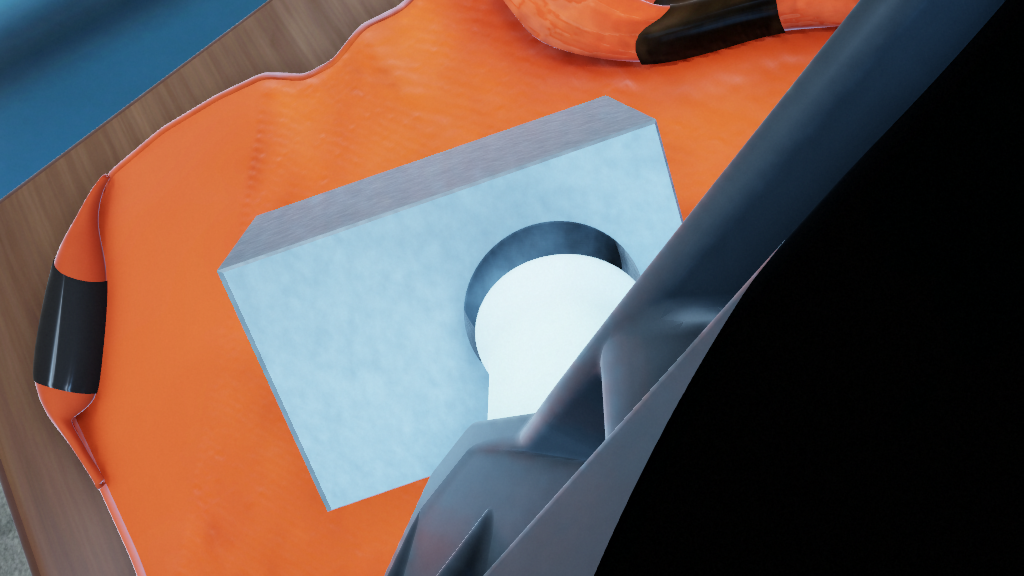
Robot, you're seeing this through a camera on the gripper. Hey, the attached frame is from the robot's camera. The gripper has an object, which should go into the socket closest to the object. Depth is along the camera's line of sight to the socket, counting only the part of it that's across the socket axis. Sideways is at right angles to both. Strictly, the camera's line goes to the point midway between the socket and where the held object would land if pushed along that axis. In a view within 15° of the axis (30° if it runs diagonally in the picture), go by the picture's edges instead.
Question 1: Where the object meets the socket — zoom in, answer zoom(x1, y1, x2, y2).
zoom(360, 160, 680, 480)
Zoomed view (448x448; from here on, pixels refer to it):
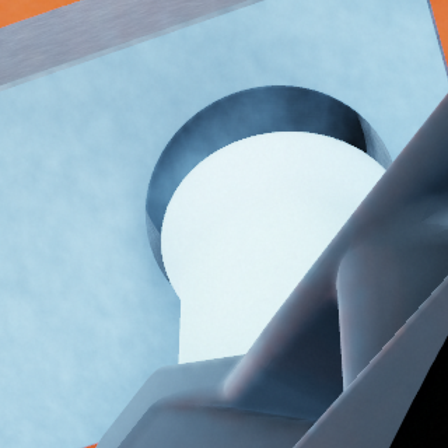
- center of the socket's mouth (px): x=273, y=210
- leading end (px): x=286, y=236
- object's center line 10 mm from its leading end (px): x=290, y=287
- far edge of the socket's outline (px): x=323, y=315
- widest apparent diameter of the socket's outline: 257 px
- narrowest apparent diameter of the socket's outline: 238 px
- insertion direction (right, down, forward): [-0.11, -0.30, 0.95]
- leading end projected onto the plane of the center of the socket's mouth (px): x=275, y=215
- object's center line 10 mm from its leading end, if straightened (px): x=300, y=268

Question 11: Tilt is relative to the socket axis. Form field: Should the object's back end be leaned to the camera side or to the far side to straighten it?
The back end should be leaned 9.8° to the camera side.

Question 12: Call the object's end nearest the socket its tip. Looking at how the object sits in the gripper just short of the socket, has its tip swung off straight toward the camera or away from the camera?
Its tip has swung 9.8° toward the camera.

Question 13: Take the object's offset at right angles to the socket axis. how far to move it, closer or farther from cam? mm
closer, 1 mm

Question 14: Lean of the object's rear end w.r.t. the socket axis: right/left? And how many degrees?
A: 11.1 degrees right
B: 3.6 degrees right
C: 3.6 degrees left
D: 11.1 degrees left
D

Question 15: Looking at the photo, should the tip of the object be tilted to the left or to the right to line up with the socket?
To the left.
